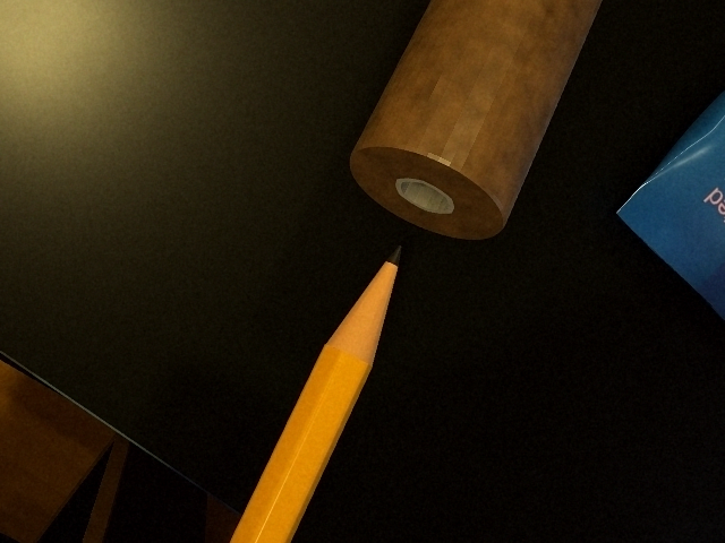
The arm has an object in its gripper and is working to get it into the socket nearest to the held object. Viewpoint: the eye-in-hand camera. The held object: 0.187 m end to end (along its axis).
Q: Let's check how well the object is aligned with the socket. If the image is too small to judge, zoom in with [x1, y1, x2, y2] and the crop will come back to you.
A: [250, 50, 580, 380]
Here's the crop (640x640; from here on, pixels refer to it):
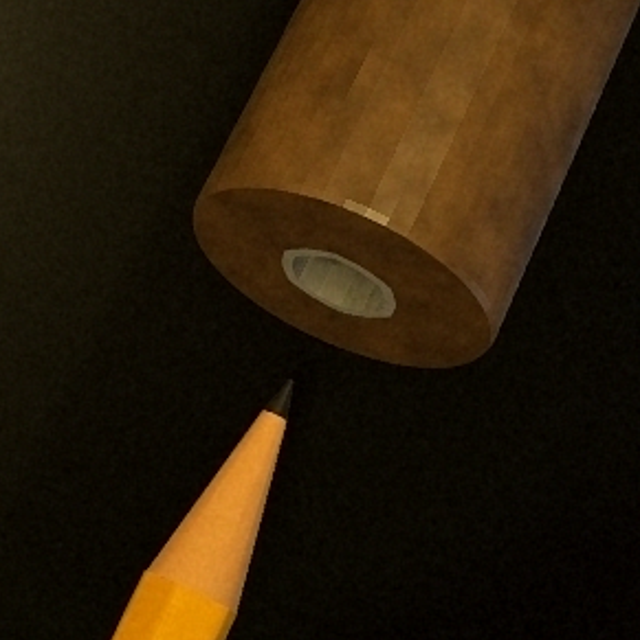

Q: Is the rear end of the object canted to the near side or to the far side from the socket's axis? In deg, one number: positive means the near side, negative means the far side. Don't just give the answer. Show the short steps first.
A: If it were straight, the object would be seen about 71° from end-on
It's seen about 78° from end-on
Its rear end leans 78 - 71 = 7° to the far side, so its leading end points to the near side
So: -7

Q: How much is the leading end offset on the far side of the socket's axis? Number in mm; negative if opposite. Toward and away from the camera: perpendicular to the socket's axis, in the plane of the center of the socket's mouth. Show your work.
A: Leading end at [291, 380], socket at [338, 284]
Gap along the axis ≈ 10.2 mm
Pushed straight in, it lands at [346, 263]
Its miss has a component of 22.0 px to the near side
Scale that way ≈ 5.38 px/mm
Offset = 22.0 / 5.38 = 4.1 mm
So: -4.1
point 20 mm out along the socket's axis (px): [230, 510]
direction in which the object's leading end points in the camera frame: [0.43, -0.89, 0.16]
